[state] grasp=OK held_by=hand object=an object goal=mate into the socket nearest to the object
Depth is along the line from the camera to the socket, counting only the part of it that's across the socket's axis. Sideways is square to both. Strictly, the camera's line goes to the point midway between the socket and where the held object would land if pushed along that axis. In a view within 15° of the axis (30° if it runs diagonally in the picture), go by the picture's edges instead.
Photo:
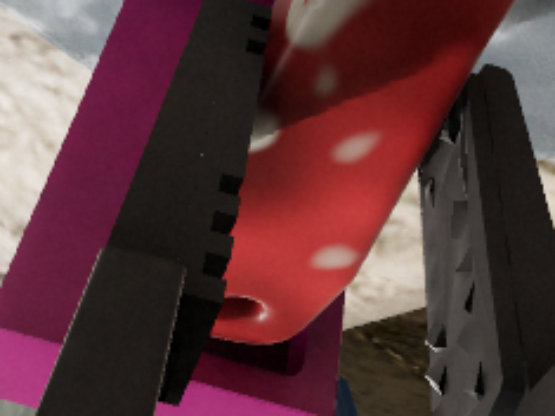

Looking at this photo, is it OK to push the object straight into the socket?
Not yet. Tilt the object's back end 3.2 deg away from the camera, pivoting on its leading end. Twist it 3.0 deg clockwise, as seen from its back end. Move the object 2.6 mm right. Then push it straight in.
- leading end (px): (227, 303)
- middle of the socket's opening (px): (238, 318)
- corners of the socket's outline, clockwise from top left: (178, 260), (311, 298), (301, 380), (157, 339)
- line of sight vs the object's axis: 26.5 deg
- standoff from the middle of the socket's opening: 2.3 mm
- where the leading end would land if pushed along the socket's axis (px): (224, 310)
